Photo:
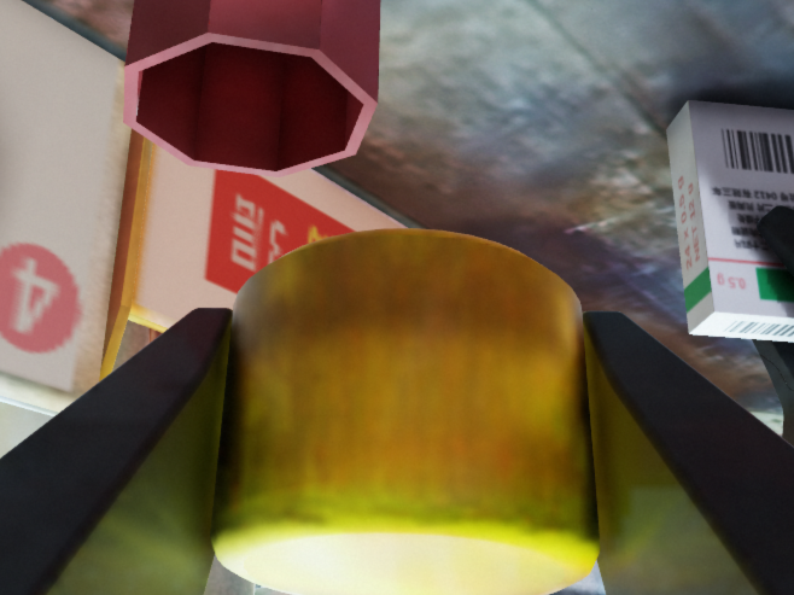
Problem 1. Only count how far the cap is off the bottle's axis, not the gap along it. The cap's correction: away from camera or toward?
Away from the camera.
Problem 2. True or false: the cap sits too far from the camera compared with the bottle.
False
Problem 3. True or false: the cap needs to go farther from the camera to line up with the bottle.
True
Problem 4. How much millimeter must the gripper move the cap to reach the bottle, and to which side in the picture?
17.6 mm to the left
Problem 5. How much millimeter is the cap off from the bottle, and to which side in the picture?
17.6 mm to the right
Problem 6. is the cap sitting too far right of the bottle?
yes
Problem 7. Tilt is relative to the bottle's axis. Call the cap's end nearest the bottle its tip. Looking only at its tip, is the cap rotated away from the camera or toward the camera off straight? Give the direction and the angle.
Away from the camera, 4°
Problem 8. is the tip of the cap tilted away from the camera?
yes
